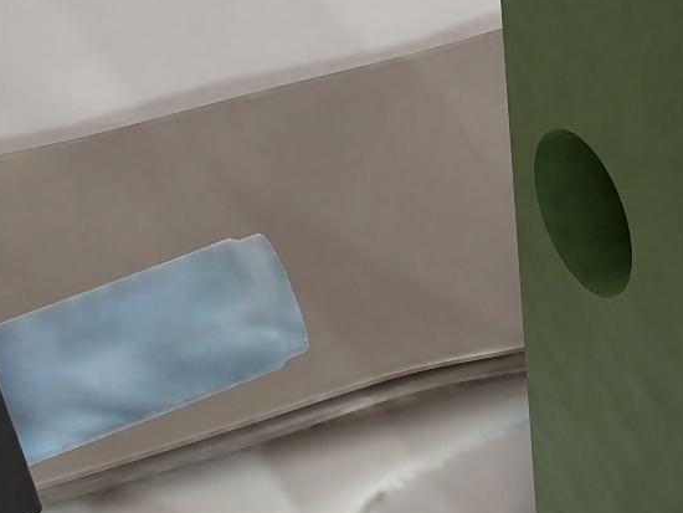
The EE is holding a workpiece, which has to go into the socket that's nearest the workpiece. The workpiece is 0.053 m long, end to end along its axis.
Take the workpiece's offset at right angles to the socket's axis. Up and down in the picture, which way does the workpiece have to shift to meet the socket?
Down
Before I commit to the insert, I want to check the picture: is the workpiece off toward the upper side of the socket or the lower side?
It's off toward the upper side in the picture.
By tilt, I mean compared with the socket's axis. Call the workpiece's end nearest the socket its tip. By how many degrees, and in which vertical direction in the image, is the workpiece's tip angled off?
2° up
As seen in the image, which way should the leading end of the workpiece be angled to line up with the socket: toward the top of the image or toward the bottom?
bottom
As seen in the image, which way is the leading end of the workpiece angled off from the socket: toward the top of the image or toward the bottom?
top
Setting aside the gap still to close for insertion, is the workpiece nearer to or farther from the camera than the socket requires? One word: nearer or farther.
nearer
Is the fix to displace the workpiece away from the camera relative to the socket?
Yes
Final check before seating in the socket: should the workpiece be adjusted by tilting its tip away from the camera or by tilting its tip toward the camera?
It should be adjusted by tilting its tip 7° away from the camera.
